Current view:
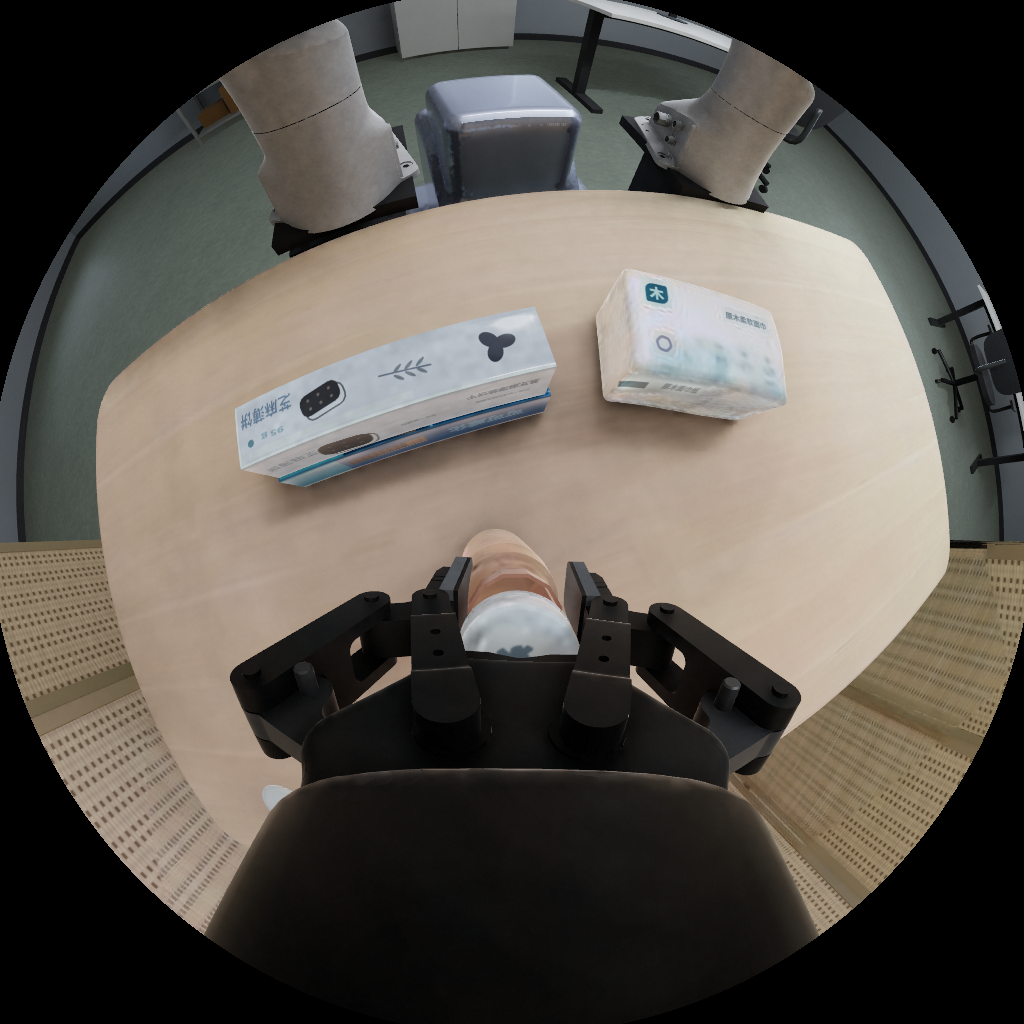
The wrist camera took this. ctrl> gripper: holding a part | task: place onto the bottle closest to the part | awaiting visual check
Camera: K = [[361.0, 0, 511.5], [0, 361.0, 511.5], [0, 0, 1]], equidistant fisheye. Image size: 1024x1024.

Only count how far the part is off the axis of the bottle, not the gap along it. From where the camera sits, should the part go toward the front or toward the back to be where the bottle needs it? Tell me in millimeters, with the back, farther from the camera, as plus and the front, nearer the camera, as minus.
-8.4 mm

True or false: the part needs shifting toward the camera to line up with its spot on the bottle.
True

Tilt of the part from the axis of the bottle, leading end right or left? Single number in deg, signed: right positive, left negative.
+2
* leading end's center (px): (516, 646)
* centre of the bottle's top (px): (515, 619)
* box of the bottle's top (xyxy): [467, 573, 562, 663]
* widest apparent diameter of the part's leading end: 115 px
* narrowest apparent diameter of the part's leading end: 106 px
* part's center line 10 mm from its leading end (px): (517, 655)
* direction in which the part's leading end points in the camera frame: [-0.01, 0.05, 1.00]
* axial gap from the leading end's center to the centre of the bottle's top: 4.8 mm
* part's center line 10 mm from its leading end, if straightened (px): (518, 656)
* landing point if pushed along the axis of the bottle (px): (515, 641)
